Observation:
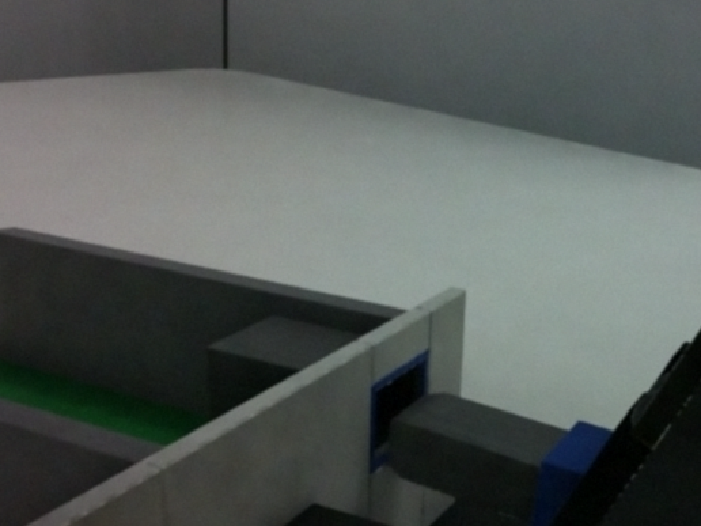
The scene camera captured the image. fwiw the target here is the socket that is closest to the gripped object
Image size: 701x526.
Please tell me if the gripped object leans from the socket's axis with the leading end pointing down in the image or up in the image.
Up
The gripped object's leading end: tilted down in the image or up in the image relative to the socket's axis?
Up
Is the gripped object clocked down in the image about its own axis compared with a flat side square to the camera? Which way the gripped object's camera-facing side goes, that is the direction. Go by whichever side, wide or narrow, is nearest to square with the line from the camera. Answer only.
Yes
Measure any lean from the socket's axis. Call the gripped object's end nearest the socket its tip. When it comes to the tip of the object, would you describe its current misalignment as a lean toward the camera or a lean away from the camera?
Toward
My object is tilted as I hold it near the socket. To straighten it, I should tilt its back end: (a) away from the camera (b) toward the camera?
b
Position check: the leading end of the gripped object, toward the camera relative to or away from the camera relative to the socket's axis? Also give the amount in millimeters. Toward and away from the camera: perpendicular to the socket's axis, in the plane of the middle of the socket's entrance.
2.1 mm toward
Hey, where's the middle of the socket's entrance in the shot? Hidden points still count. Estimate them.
(400, 410)
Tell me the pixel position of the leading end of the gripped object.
(404, 428)
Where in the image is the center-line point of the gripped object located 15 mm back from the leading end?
(500, 459)
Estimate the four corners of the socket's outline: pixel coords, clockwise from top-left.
(377, 393), (423, 362), (420, 426), (376, 461)
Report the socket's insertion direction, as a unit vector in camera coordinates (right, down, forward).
[-0.90, -0.21, 0.37]
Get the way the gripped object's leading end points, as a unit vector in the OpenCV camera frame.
[-0.90, -0.27, 0.34]
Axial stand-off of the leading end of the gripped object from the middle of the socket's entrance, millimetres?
2.4 mm
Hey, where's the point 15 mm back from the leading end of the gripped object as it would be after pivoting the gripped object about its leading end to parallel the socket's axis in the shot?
(500, 453)
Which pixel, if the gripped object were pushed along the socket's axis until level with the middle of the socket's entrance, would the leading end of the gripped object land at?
(390, 424)
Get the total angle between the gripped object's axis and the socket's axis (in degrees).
4
